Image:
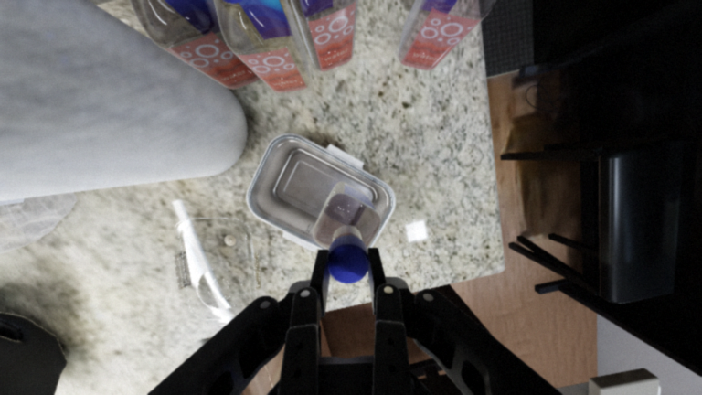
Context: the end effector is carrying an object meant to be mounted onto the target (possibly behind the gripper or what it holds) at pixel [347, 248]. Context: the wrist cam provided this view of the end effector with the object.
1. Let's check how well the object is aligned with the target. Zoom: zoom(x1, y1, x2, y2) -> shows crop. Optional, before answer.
zoom(280, 210, 380, 310)
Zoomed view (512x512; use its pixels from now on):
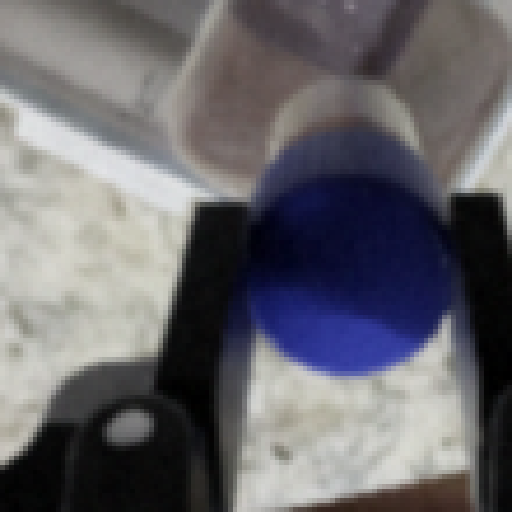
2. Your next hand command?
Move the object 2.1 mm to the near side. Then guide it straight on.
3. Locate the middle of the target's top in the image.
[345, 194]
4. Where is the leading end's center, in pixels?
[348, 225]
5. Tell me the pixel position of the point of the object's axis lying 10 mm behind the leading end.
[348, 257]
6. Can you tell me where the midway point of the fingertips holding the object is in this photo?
[348, 261]
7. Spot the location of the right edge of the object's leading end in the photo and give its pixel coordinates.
[450, 222]
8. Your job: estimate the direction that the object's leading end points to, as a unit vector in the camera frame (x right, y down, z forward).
[-0.02, -0.18, 0.98]
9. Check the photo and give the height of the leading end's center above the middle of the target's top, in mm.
6.6
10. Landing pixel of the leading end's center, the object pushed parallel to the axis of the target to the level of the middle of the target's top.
[347, 206]
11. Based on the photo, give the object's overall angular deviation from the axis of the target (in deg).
0.9
